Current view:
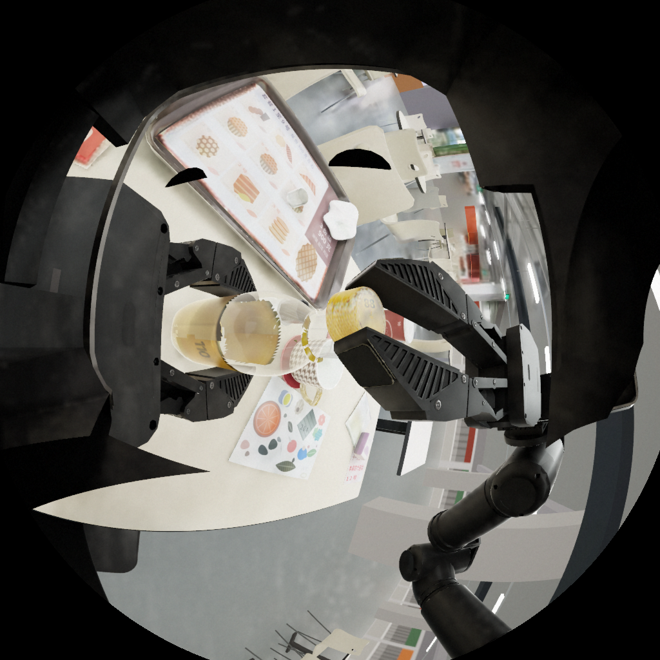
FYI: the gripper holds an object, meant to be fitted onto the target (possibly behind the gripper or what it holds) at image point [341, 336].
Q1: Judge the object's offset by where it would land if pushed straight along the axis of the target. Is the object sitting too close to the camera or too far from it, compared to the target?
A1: Too close

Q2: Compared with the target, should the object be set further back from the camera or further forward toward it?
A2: Further back

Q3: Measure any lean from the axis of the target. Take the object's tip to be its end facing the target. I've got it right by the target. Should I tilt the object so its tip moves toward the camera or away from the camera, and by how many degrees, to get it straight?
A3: Tip toward the camera, 9°

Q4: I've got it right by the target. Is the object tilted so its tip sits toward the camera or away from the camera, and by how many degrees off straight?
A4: Tip away from the camera, 9°

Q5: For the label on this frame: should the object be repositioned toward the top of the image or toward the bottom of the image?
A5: Bottom

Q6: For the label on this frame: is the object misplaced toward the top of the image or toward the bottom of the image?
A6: Top

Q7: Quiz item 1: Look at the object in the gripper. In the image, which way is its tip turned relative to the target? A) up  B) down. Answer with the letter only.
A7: B
